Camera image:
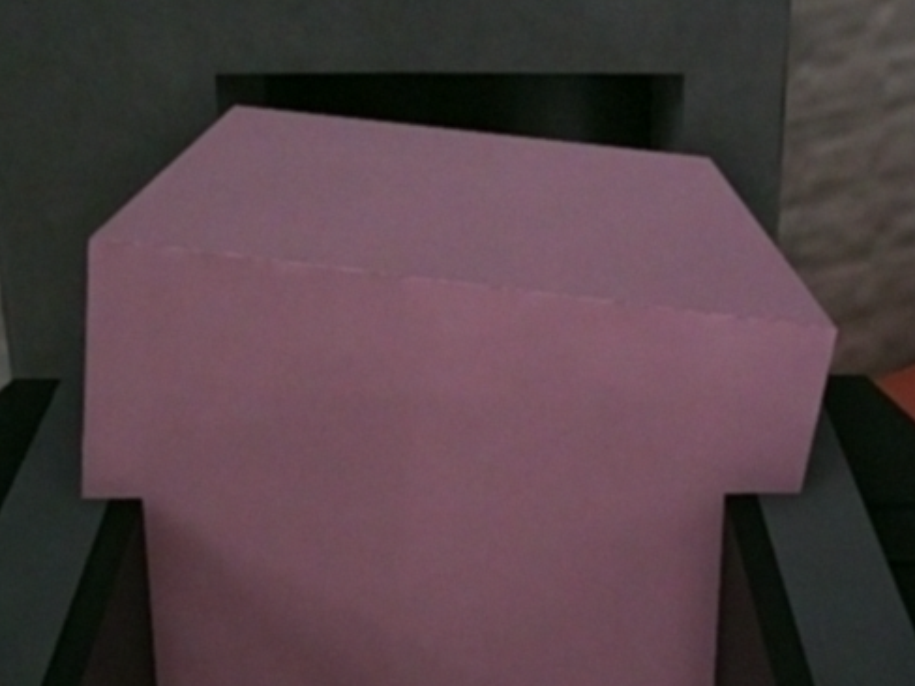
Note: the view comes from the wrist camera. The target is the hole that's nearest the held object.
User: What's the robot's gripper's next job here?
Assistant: Turn the held object 7.3° counterclockwise, as seen from its rear end. Move the held object 2 mm to the near side. Then push it straight in.
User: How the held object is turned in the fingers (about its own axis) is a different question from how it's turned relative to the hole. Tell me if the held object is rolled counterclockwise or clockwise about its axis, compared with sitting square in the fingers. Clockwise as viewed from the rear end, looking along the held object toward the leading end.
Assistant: Clockwise
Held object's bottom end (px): (451, 357)
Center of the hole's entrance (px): (457, 295)
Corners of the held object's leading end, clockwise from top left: (234, 104), (715, 156), (645, 584), (207, 544)
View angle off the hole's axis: 21.7°
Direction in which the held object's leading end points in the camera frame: [-0.01, -0.26, 0.97]
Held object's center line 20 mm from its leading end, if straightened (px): (441, 495)
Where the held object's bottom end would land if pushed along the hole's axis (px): (454, 313)
